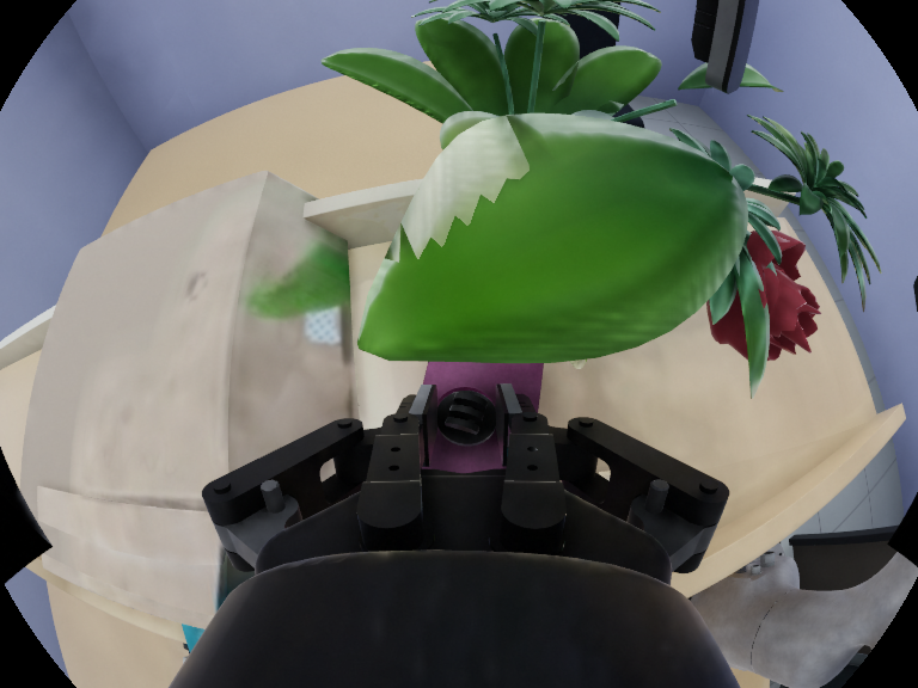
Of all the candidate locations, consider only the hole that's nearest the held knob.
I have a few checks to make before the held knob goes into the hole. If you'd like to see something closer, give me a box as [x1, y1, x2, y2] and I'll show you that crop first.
[400, 370, 540, 510]
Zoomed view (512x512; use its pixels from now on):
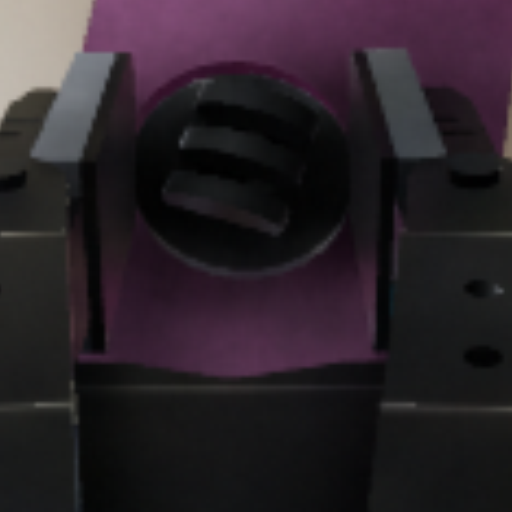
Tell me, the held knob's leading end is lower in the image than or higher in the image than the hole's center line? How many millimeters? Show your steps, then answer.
Leading end at [242, 183], hole at [237, 158]
Gap along the axis ≈ 1.0 mm
Pushed straight in, it lands at [242, 185]
Its miss has a component of 26.9 px down in the image
Scale that way ≈ 7.29 px/mm
Offset = 26.9 / 7.29 = 3.7 mm
Answer: Lower, 3.7 mm
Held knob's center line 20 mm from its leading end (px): [240, 145]
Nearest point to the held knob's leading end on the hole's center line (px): [237, 156]
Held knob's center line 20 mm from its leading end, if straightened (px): [242, 147]
